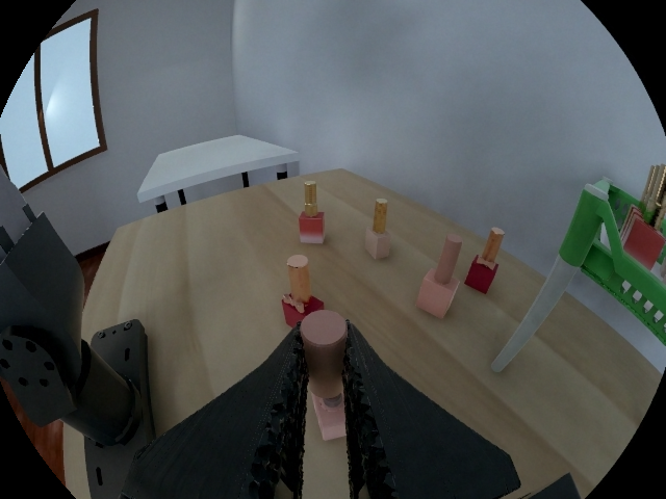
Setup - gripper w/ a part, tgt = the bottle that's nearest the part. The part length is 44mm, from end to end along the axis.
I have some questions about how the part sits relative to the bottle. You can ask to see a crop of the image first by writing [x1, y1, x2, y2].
[260, 320, 390, 450]
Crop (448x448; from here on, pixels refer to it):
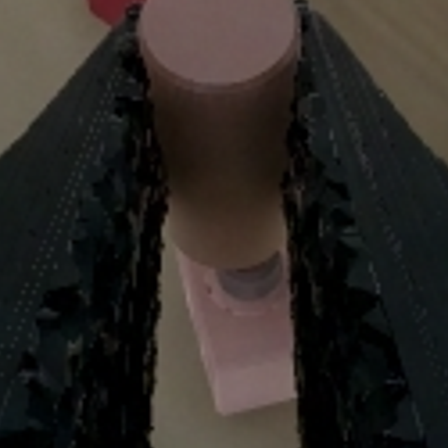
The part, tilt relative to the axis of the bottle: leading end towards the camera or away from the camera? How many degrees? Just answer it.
away, 1.2 deg
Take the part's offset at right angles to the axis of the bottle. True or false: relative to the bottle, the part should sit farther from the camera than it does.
True
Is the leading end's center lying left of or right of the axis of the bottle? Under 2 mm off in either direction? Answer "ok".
left
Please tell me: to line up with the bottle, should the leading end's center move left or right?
right
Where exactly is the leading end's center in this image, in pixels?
[228, 211]
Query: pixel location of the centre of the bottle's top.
[248, 255]
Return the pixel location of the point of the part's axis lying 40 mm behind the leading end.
[219, 45]
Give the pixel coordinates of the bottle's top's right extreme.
[280, 253]
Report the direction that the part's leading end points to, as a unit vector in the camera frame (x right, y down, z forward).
[0.00, 0.82, 0.58]
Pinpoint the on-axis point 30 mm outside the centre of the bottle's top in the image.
[246, 172]
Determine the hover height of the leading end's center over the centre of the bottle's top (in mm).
26.5 mm
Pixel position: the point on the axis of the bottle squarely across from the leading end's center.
[247, 184]
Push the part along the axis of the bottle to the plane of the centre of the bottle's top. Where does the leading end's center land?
[233, 279]
